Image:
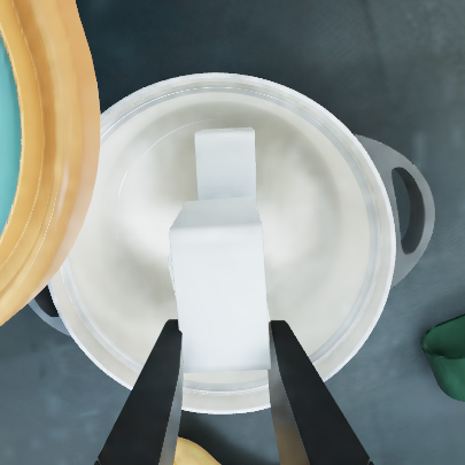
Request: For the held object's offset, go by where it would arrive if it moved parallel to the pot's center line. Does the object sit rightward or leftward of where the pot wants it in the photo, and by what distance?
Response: Rightward, 3 mm
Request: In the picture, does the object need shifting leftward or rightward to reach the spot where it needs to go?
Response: It needs shifting leftward.
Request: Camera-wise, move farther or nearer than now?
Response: Farther
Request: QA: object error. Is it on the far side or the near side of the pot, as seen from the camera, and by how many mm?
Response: Near side, 2 mm
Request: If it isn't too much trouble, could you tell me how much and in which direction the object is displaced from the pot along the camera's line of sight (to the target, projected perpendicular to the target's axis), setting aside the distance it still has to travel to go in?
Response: 2 mm toward the camera
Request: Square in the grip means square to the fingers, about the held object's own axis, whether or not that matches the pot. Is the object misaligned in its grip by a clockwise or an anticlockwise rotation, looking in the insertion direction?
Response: Anticlockwise
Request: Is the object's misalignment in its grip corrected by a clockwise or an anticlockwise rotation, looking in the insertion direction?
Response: Clockwise
